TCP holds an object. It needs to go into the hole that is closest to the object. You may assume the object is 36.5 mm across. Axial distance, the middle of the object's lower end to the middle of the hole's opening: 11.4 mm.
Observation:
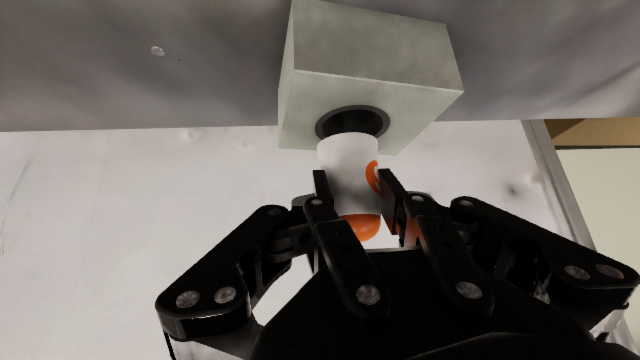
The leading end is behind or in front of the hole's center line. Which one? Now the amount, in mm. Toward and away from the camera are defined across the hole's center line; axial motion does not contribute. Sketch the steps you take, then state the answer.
Leading end at (347, 146), hole at (352, 127)
Gap along the axis ≈ 11.4 mm
Pushed straight in, it lands at (345, 129)
Its miss has a component of 1.4 px away from the viewer
Scale that way ≈ 0.85 px/mm
Offset = 1.4 / 0.85 = 1.6 mm
=> 1.6 mm behind
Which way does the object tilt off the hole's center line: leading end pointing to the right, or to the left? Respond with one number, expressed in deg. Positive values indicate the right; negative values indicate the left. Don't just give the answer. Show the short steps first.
Leading end at (347, 146)
50 mm back along its center line: (354, 229)
If it were straight, that would be at (354, 228)
The difference has a component of 0.4 px to the left
At about 1.84 px/mm, that's 0.4 / 1.84 = 0.2 mm
Its back end leans asin(0.2 / 50) = 0° that way
=> 0
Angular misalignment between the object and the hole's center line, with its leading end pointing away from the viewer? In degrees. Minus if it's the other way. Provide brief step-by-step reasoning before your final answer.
If it were straight, the object would be seen about 62° from end-on
It's seen about 66° from end-on
Its back end leans 66 - 62 = 4° away from the viewer, so its leading end points toward the viewer
=> -4
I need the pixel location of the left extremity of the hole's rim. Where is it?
(321, 131)
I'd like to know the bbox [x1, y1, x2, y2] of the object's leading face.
[316, 132, 377, 157]
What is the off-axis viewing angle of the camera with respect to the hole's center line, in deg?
59
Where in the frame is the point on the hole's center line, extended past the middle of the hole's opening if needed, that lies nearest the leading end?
(353, 144)
